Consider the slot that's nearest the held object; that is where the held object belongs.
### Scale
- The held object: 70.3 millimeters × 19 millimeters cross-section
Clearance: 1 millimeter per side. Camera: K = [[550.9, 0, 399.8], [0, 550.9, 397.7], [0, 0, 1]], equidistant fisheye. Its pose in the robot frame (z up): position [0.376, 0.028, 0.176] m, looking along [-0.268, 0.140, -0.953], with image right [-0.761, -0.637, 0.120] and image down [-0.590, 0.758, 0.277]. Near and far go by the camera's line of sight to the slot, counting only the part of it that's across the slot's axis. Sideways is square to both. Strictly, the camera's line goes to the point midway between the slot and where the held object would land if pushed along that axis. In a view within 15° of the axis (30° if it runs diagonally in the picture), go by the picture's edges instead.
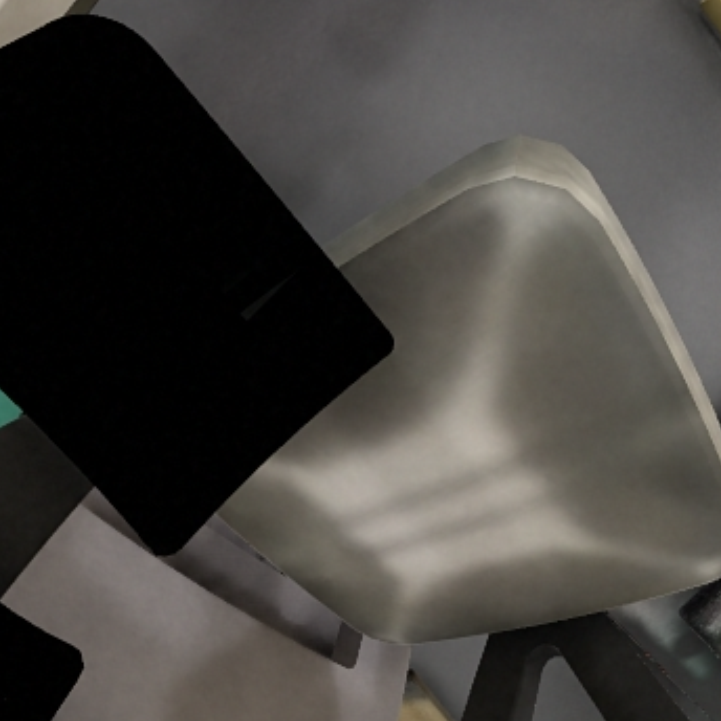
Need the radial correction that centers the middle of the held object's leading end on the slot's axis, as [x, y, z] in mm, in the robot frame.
[2.8, 0.8, 1.7]
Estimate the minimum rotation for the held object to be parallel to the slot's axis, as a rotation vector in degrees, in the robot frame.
[5, 6, 13]
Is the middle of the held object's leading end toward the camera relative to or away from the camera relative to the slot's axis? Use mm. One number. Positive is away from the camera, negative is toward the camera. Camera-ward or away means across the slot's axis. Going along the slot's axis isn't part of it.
2.7
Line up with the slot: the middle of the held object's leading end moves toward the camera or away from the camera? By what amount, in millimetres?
Toward, 2.7 mm
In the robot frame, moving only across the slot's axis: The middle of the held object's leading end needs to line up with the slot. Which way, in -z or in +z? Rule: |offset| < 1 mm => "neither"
+z
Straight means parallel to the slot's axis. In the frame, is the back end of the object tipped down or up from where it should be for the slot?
down
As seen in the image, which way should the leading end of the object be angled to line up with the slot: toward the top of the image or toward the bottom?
bottom
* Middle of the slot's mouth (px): [227, 551]
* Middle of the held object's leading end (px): [278, 519]
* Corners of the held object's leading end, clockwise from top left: [185, 371], [388, 570], [366, 642], [129, 439]
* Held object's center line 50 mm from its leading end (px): [514, 434]
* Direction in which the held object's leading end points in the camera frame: [-0.78, 0.36, 0.52]
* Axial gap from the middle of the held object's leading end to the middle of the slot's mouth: 16.4 mm
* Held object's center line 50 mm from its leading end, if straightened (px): [461, 356]
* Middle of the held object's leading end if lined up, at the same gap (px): [262, 518]
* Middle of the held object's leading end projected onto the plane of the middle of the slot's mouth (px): [241, 551]
